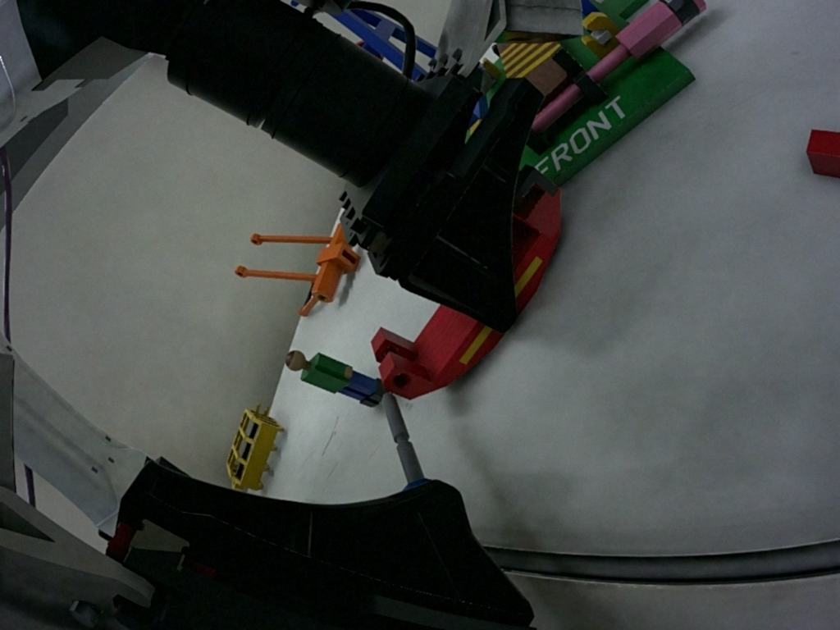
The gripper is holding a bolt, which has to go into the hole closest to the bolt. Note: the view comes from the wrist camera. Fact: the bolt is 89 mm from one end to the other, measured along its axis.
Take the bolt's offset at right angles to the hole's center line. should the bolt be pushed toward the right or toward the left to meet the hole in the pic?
toward the right
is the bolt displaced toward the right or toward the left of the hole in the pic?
toward the left
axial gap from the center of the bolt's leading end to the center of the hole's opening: 2.94 cm
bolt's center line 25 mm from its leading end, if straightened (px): [397, 426]
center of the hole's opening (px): [391, 353]
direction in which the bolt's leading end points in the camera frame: [-0.26, -0.45, 0.86]
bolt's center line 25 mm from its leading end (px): [397, 425]
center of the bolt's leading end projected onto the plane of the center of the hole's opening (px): [377, 366]
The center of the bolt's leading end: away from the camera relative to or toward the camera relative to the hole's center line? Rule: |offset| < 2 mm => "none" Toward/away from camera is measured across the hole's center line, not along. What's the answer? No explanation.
away
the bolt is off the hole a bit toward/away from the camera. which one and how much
away, 5.7 mm
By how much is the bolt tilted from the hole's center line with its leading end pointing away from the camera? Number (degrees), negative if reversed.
0
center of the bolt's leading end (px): [387, 396]
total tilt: 0°
